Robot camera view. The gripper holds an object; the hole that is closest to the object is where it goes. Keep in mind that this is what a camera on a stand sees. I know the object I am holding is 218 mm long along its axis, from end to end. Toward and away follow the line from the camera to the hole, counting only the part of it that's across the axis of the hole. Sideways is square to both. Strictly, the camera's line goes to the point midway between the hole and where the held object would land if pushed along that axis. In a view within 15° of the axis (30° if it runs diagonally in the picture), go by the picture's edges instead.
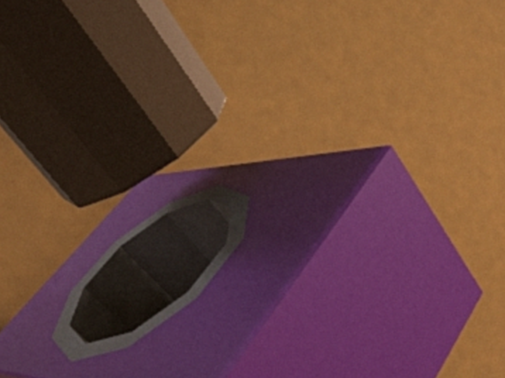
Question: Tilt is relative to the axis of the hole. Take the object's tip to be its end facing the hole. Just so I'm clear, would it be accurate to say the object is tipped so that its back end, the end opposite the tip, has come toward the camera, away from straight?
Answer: No

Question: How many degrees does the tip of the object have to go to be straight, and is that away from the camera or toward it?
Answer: 2.6°, away from the camera

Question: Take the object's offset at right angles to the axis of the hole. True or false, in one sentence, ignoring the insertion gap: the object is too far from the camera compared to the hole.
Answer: True, it is too far from the camera.

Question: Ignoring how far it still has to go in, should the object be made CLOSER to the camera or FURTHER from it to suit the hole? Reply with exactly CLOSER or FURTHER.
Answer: CLOSER

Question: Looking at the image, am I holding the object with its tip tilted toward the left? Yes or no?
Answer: Yes

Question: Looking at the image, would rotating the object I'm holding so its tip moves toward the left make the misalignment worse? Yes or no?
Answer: Yes

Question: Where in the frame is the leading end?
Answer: (147, 150)

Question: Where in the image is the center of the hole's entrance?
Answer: (150, 266)

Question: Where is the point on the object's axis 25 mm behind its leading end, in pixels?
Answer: (56, 29)

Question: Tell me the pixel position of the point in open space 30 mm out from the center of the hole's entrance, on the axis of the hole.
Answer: (30, 142)

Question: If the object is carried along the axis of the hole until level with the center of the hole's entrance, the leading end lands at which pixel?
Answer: (197, 208)

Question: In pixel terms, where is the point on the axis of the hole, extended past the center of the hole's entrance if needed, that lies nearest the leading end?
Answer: (94, 209)
